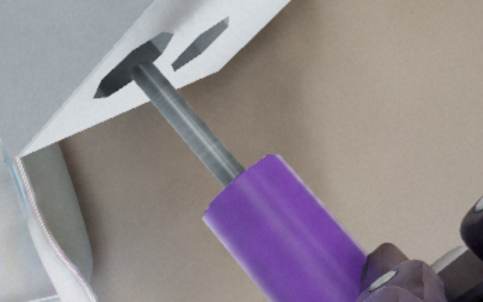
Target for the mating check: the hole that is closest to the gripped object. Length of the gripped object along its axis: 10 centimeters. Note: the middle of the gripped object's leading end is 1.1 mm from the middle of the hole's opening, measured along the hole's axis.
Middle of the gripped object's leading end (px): [139, 67]
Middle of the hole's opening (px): [133, 66]
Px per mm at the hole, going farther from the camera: 1.0
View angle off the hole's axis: 76.9°
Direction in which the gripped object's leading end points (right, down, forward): [-0.63, -0.72, 0.29]
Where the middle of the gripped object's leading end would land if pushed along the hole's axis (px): [136, 63]
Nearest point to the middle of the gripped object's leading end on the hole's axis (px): [137, 69]
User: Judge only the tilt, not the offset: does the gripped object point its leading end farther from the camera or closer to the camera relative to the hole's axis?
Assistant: Farther
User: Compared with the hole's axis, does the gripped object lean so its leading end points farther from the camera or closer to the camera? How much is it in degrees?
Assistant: Farther, 11.5°
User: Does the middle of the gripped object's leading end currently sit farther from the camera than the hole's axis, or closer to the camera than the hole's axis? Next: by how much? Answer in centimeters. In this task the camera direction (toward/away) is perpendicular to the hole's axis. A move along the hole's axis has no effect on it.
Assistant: Closer, 0.04 cm
